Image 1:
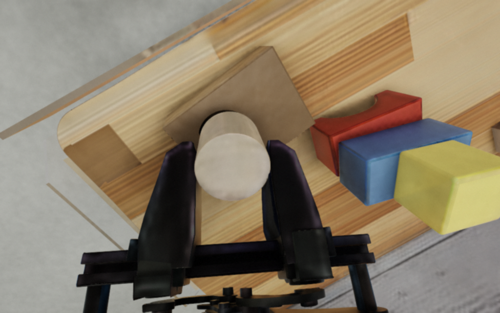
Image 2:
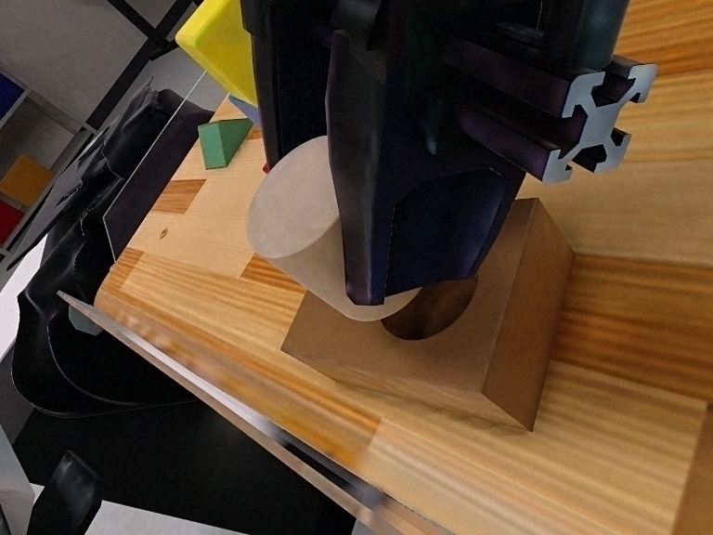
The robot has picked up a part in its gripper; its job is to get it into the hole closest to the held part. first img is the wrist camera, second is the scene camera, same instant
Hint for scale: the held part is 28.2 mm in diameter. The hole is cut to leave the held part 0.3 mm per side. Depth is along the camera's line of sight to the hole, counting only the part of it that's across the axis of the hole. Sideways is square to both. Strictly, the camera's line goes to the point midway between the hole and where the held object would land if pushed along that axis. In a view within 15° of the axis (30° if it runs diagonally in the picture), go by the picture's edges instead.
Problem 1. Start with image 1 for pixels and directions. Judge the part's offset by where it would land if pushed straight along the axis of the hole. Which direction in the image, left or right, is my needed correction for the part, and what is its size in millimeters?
Left, 1 mm
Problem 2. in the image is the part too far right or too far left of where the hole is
too far right
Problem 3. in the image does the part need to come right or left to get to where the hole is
left
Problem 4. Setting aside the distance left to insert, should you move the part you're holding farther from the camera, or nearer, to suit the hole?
Farther
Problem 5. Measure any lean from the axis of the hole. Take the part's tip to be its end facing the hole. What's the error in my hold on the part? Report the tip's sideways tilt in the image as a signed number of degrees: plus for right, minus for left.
5°
